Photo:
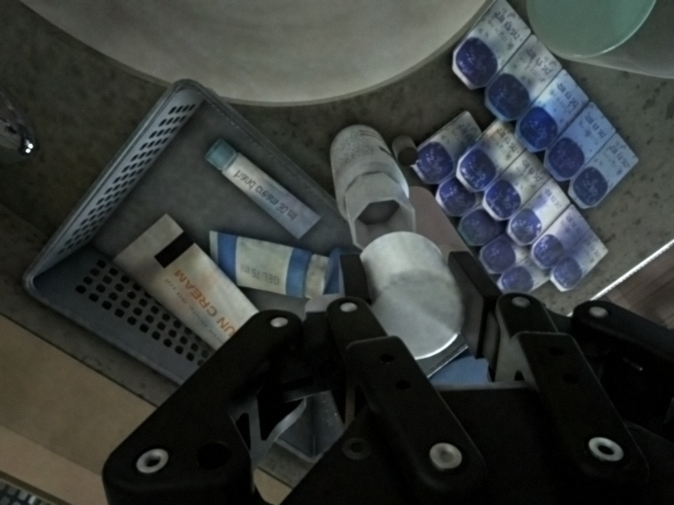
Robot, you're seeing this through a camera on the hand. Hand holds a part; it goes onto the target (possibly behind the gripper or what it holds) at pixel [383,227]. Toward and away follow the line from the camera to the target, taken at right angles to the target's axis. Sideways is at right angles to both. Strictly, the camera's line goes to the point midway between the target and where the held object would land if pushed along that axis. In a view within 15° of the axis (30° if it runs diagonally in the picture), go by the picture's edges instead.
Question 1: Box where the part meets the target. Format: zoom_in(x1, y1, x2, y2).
zoom_in(280, 130, 490, 340)
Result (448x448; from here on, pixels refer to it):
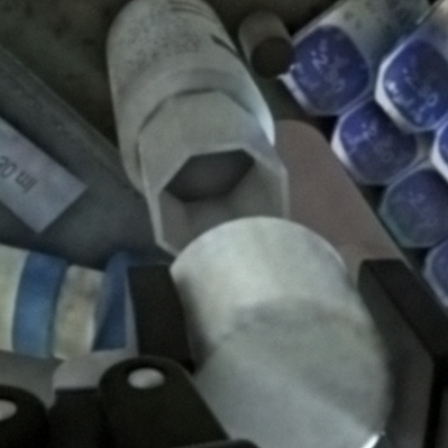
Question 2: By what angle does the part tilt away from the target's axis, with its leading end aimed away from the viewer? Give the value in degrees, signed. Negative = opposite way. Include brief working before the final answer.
Leading end at (253, 303)
30 mm back along its center line: (284, 387)
If it were straight, that would be at (288, 399)
The difference has a component of 12.0 px toward the viewer
At about 5.38 px/mm, that's 12.0 / 5.38 = 2.2 mm
Its rear end leans asin(2.2 / 30) = 4° that way, so its leading end points away from the viewer
=> 4
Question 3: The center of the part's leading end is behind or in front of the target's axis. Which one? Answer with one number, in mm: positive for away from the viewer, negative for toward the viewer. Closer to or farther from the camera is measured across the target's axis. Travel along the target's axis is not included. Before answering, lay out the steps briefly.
Leading end at (253, 303), target at (221, 209)
Gap along the axis ≈ 24.7 mm
Pushed straight on, it lands at (231, 242)
Its miss has a component of 35.2 px away from the viewer
Scale that way ≈ 4.51 px/mm
Offset = 35.2 / 4.51 = 7.8 mm
=> 7.8
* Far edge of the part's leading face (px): (281, 380)
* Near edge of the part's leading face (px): (223, 220)
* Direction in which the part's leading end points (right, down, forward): [-0.04, -0.39, 0.92]
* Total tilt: 4°
